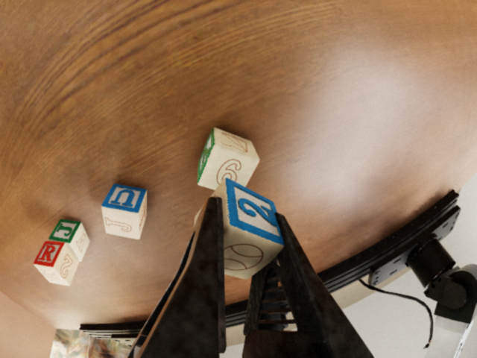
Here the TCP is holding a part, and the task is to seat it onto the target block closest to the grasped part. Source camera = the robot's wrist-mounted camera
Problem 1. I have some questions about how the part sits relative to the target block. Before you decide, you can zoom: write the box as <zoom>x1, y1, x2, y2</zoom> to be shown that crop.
<zoom>120, 80, 330, 290</zoom>
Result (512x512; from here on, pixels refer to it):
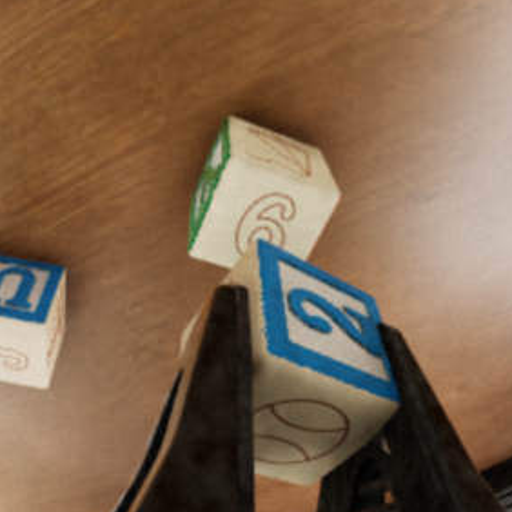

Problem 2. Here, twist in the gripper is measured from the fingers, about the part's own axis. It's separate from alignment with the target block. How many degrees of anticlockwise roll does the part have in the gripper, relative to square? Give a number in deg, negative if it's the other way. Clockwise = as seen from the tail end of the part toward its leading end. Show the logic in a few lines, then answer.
Across its leading end, its midline runs from (214, 286) to (332, 339)
Square in the fingers, that would run from (208, 297) to (340, 330)
So it's rolled about 12° clockwise
Answer: -12

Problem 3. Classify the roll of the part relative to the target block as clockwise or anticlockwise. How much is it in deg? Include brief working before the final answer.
Across its leading end, its midline runs from (214, 286) to (332, 339)
Matched to the target block, that would run from (208, 296) to (339, 331)
So it's rolled about 11° clockwise
Answer: clockwise, 11°

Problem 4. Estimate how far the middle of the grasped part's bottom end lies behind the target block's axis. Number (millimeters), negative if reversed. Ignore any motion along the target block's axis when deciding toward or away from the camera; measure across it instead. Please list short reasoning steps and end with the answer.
Leading end at (277, 315), target block at (263, 226)
Gap along the axis ≈ 27.1 mm
Pushed straight on, it lands at (264, 245)
Its miss has a component of 18.6 px away from the viewer
Scale that way ≈ 3.4 px/mm
Offset = 18.6 / 3.4 = 5.5 mm
Answer: 5.5

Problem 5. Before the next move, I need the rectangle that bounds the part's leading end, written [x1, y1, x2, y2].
[179, 232, 376, 378]

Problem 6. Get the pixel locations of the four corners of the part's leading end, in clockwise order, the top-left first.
(256, 232), (376, 295), (293, 378), (179, 332)

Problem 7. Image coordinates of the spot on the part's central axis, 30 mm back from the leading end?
(292, 433)

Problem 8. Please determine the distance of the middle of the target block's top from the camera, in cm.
12.7 cm

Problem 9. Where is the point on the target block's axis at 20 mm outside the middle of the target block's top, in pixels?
(272, 274)

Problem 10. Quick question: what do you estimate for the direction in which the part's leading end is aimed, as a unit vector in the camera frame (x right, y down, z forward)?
[-0.10, -0.56, 0.82]

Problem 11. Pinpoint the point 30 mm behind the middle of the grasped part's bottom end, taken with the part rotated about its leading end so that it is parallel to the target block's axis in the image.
(297, 429)
